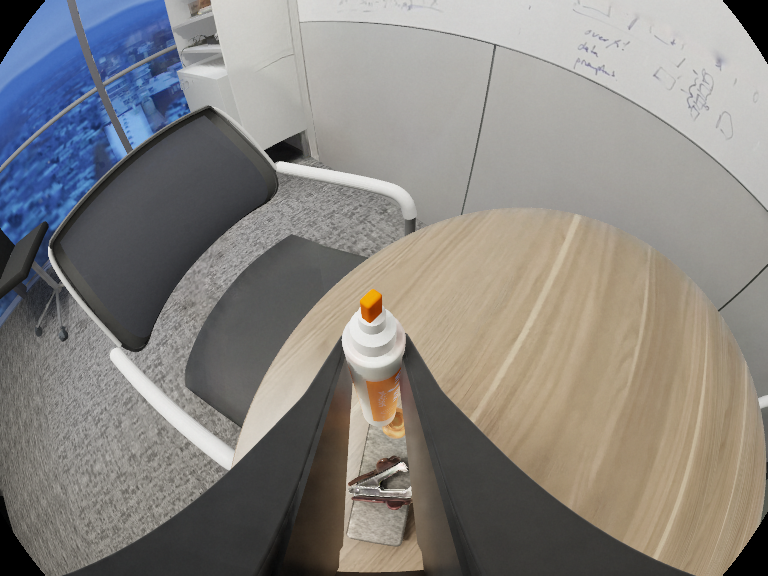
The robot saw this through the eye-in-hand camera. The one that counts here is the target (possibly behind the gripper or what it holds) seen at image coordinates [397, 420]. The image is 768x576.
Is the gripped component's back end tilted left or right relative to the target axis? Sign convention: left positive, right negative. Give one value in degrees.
0
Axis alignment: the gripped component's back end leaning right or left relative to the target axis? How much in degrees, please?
0°
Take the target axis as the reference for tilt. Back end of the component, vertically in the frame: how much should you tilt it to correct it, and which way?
2°, down
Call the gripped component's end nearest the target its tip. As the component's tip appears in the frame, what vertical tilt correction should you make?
Tip tilted up
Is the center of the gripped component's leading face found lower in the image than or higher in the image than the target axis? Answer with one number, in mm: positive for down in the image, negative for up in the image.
-4
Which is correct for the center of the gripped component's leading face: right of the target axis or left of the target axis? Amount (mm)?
10 mm left
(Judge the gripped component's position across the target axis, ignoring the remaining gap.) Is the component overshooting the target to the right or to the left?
left
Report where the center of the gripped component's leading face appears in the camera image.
(379, 411)
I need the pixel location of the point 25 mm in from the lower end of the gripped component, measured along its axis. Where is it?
(378, 400)
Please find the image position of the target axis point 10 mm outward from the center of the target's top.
(397, 417)
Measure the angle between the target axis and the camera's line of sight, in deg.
9
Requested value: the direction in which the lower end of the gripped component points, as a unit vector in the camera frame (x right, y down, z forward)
[0.00, 0.58, 0.81]
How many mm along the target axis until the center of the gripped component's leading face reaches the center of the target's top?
Unclear from nearly end-on: roughly 0 to 13 mm. A side view would help.
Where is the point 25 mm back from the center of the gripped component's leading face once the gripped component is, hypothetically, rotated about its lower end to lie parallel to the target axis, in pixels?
(378, 401)
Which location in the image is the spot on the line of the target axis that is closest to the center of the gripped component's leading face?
(397, 417)
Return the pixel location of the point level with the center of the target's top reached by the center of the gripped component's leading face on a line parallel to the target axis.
(379, 414)
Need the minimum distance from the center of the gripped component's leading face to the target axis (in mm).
11
